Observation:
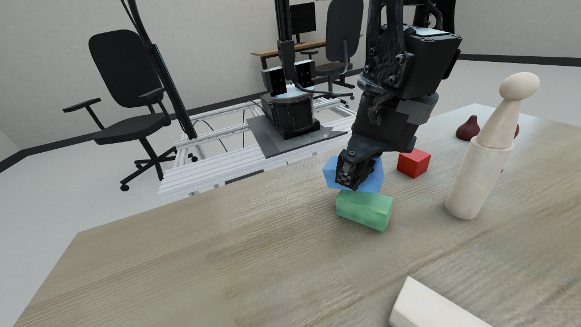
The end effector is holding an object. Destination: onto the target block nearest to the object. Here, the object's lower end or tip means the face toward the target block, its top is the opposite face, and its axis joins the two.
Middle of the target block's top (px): (363, 197)
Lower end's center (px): (355, 183)
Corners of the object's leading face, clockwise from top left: (337, 174), (385, 177), (378, 194), (328, 188)
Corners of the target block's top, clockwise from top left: (344, 183), (394, 197), (387, 215), (335, 197)
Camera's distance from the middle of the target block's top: 24.8 cm
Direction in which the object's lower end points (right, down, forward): [0.35, 0.82, 0.46]
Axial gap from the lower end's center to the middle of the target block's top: 14 mm
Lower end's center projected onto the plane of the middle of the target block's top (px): (355, 192)
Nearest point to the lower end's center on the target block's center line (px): (364, 188)
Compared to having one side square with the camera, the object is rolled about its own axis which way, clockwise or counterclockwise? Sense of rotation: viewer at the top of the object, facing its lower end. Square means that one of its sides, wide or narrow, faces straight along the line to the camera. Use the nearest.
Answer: Clockwise
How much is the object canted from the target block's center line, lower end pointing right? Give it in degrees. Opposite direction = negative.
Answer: 13
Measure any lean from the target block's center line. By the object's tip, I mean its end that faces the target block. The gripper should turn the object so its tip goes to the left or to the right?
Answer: So the tip goes to the left.
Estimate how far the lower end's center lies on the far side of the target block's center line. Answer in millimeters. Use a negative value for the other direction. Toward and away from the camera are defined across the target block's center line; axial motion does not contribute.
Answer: 8
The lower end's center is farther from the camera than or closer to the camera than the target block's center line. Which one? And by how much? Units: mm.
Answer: Farther, 8 mm
